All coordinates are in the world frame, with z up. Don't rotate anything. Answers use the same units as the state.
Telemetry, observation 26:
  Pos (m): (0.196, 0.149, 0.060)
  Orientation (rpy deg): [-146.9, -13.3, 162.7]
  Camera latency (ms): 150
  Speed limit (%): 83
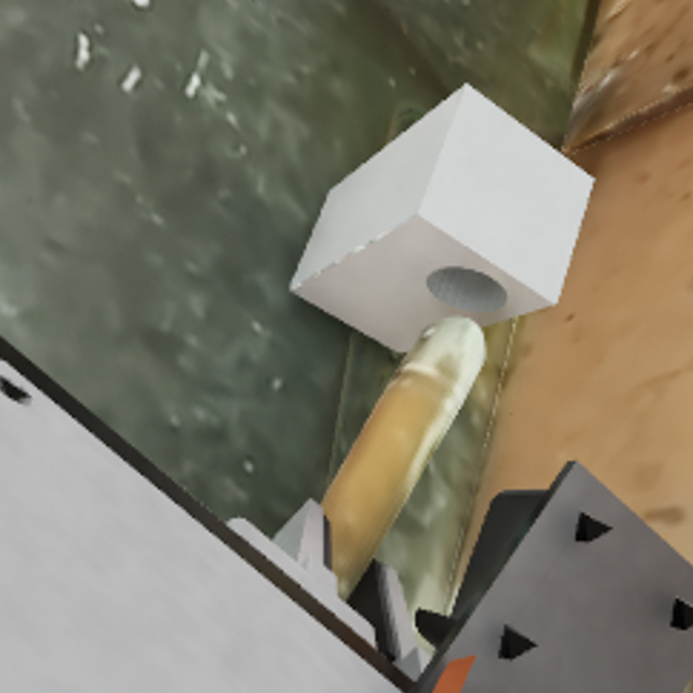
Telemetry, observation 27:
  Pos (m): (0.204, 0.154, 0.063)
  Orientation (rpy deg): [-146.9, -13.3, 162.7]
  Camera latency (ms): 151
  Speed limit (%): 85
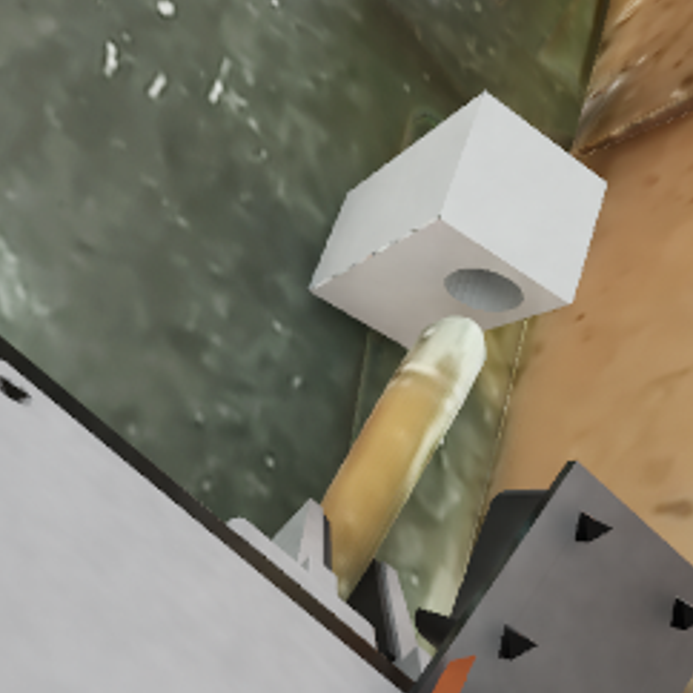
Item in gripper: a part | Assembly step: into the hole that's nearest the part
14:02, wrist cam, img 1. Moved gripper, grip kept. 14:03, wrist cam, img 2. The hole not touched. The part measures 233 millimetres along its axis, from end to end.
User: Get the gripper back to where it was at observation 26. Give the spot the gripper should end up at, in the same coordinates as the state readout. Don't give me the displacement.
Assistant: (0.196, 0.149, 0.060)
